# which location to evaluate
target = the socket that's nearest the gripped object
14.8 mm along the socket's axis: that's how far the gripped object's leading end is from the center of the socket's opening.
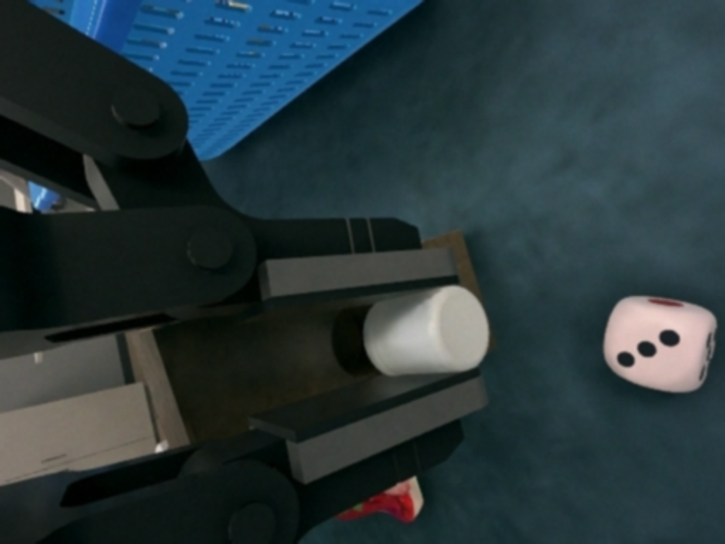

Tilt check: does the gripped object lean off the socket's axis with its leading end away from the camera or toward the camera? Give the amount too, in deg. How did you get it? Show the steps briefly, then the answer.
Leading end at (394, 336)
10 mm back along its center line: (428, 331)
If it were straight, that would be at (431, 332)
The difference has a component of 2.9 px toward the camera
At about 3.49 px/mm, that's 2.9 / 3.49 = 0.8 mm
Its rear end leans asin(0.8 / 10) = 5° that way, so its leading end points away from the camera
Answer: away, 5°
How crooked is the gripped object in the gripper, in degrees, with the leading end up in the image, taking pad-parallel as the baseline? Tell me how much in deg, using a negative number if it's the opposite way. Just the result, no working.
0
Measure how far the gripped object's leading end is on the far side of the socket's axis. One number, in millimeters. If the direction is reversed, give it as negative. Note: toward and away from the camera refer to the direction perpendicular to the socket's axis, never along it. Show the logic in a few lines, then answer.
Leading end at (394, 336), socket at (361, 338)
Gap along the axis ≈ 14.8 mm
Pushed straight in, it lands at (350, 340)
Its miss has a component of 11.5 px toward the camera
Scale that way ≈ 3.27 px/mm
Offset = 11.5 / 3.27 = 3.5 mm
Answer: -3.5
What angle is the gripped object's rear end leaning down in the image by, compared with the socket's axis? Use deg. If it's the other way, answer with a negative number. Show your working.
Leading end at (394, 336)
10 mm back along its center line: (428, 331)
If it were straight, that would be at (431, 332)
The difference has a component of 1.1 px up in the image
At about 5.37 px/mm, that's 1.1 / 5.37 = 0.2 mm
Its rear end leans asin(0.2 / 10) = 1° that way, so its leading end points down in the image
Answer: -1
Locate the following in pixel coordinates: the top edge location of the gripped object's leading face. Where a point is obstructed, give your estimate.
(389, 297)
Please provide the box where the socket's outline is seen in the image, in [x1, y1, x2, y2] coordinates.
[331, 301, 389, 377]
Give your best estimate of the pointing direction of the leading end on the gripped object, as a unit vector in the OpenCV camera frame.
[-0.57, 0.21, 0.79]
